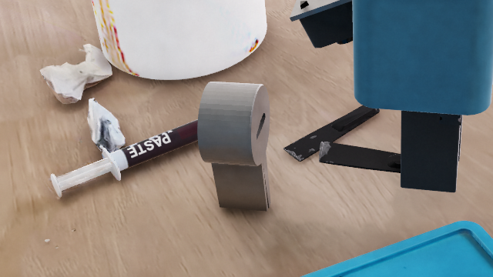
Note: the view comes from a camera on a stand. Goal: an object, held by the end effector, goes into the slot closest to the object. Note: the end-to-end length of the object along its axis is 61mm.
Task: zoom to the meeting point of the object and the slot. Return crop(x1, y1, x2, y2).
crop(230, 20, 430, 220)
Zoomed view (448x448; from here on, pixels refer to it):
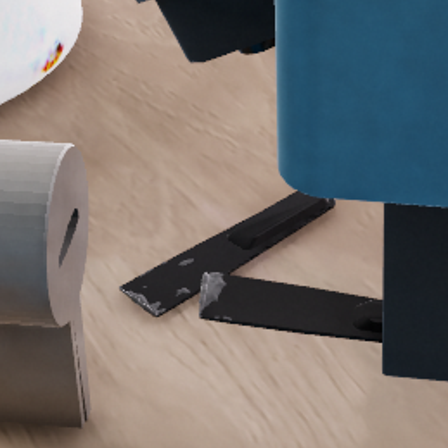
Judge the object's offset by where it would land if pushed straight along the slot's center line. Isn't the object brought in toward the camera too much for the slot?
No
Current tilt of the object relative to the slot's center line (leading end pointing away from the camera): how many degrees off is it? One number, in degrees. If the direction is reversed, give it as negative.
-3
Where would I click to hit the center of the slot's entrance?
(68, 235)
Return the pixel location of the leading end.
(198, 293)
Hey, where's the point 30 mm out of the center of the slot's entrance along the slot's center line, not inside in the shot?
(214, 245)
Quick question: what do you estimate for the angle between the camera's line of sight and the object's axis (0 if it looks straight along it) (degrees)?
83°
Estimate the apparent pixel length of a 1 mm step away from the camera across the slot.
1.1
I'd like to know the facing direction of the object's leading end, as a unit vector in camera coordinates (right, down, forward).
[-0.97, -0.14, 0.19]
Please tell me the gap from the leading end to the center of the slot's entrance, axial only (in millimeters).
26.7 mm
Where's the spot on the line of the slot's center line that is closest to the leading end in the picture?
(198, 244)
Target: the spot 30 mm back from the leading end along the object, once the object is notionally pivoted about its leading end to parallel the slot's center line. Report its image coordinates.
(347, 303)
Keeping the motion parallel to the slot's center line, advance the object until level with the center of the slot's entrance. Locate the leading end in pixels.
(69, 284)
